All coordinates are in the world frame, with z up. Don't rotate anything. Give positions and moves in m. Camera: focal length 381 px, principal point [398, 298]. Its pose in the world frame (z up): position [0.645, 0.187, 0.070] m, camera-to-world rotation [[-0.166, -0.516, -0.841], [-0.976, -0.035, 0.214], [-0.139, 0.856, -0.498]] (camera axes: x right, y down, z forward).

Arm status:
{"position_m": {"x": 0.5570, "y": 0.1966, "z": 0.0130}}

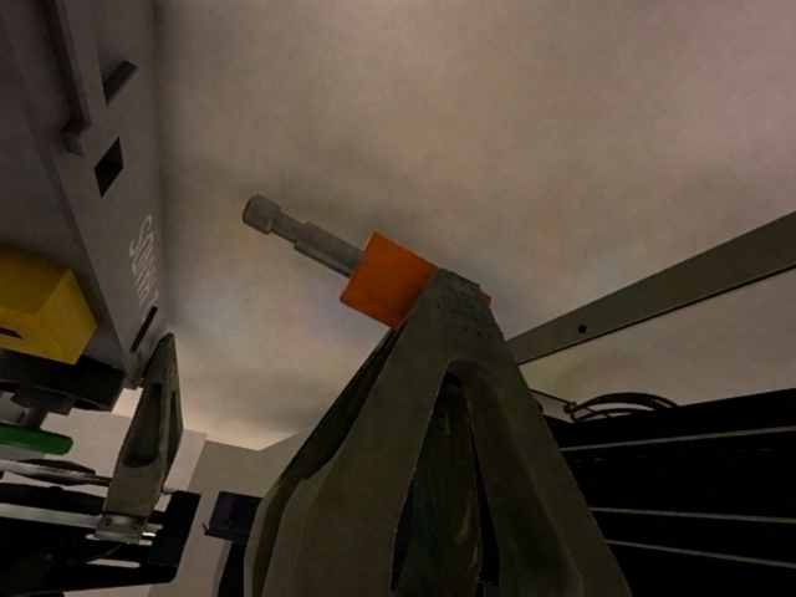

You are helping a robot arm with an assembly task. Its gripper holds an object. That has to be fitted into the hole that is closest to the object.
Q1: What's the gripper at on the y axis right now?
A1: 0.1966
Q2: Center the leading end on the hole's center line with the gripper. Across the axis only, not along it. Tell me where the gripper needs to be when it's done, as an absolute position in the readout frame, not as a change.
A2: {"x": 0.5582, "y": 0.1955, "z": 0.0184}
